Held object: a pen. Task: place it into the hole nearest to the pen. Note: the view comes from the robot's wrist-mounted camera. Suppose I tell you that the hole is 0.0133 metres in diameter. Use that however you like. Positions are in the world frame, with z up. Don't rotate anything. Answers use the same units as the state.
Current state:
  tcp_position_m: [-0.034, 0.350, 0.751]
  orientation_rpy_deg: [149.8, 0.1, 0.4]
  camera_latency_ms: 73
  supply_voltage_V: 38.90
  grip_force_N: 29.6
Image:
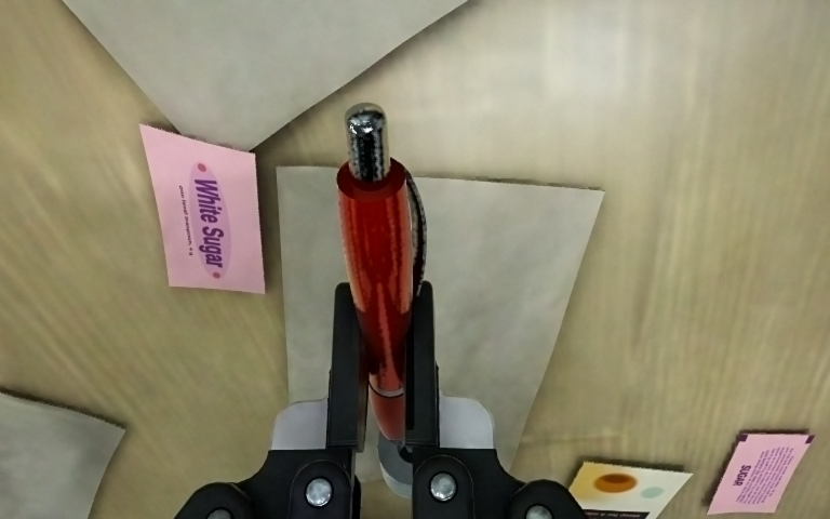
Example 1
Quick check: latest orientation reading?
[149.8, 0.1, 0.4]
